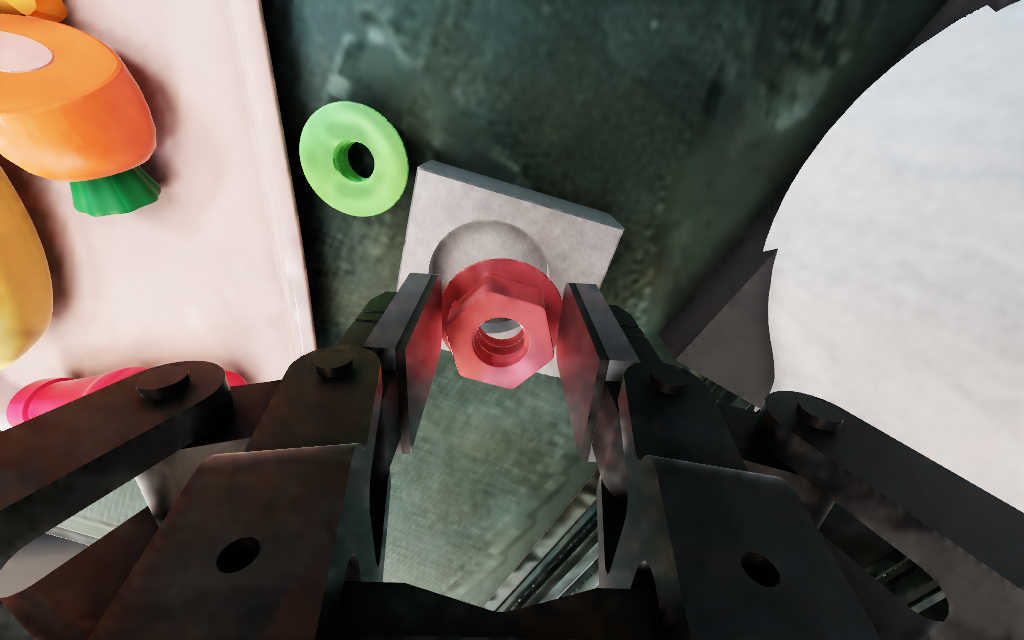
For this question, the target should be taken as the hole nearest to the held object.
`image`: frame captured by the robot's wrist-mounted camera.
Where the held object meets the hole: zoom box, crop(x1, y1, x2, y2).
crop(350, 140, 630, 420)
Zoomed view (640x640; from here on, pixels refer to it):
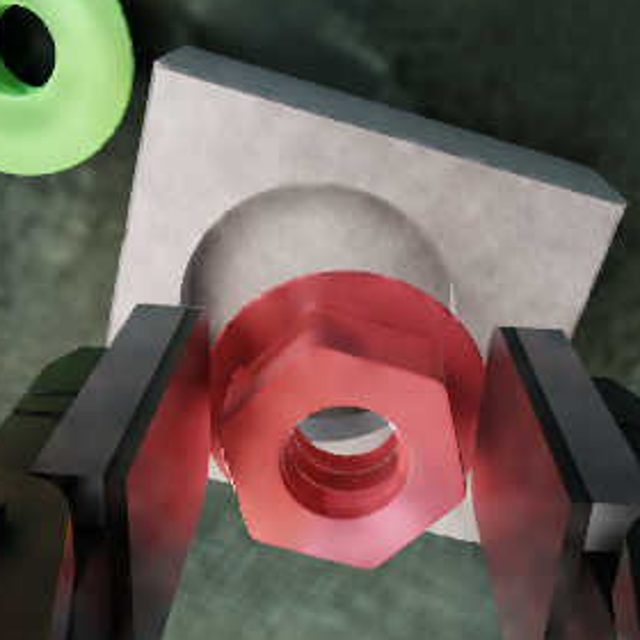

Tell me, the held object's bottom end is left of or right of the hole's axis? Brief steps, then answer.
Leading end at (345, 408), hole at (317, 320)
Gap along the axis ≈ 28.0 mm
Pushed straight in, it lands at (350, 321)
Its miss has a component of 32.8 px right
Scale that way ≈ 7.06 px/mm
Offset = 32.8 / 7.06 = 4.6 mm
So: right

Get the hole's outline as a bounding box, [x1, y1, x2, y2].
[179, 182, 455, 442]

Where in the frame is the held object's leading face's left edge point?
(199, 395)

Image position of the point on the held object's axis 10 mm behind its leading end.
(344, 449)

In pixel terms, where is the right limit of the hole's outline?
(453, 335)

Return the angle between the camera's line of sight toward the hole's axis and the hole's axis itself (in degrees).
21°

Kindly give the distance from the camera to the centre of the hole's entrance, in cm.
13.1 cm

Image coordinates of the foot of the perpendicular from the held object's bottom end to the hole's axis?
(304, 407)

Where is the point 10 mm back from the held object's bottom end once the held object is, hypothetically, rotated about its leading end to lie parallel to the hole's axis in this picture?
(343, 451)
